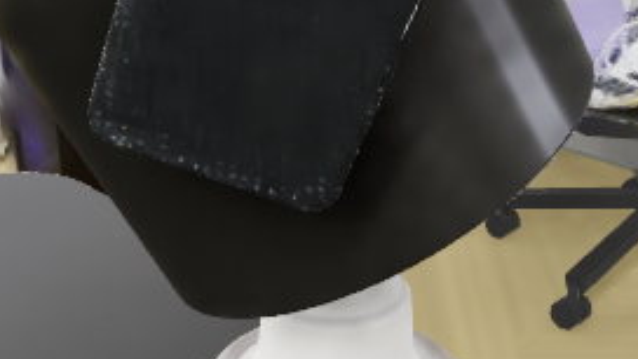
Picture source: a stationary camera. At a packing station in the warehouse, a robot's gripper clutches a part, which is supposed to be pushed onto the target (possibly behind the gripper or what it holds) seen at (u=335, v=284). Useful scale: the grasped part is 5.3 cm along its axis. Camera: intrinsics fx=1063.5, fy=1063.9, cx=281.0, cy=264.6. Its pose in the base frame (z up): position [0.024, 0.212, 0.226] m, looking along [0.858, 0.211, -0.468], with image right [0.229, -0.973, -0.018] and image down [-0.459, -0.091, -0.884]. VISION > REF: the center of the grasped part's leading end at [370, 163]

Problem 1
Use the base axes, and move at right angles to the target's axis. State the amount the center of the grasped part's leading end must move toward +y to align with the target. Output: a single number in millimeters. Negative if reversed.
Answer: +3.6
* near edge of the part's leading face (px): [379, 284]
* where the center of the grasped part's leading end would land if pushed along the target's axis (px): [367, 281]
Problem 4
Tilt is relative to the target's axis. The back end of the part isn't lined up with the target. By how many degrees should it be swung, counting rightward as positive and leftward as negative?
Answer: +29°
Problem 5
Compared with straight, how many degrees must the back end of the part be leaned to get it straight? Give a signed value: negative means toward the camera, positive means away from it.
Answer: +3°
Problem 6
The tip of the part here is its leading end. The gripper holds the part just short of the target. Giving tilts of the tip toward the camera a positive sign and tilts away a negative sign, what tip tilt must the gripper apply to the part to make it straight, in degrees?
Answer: +3°
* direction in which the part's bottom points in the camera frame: [0.50, 0.76, 0.42]
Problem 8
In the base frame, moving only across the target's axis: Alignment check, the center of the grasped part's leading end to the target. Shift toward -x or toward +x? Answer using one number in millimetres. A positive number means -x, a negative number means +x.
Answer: +1.4
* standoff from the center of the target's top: 15.2 mm
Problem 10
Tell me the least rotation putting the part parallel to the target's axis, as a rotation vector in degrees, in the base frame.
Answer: [28, 8, 0]
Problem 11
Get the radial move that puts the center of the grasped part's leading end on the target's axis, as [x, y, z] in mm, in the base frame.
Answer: [-1.4, 3.6, 0.0]
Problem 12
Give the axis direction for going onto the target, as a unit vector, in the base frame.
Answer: [0.00, 0.00, -1.00]
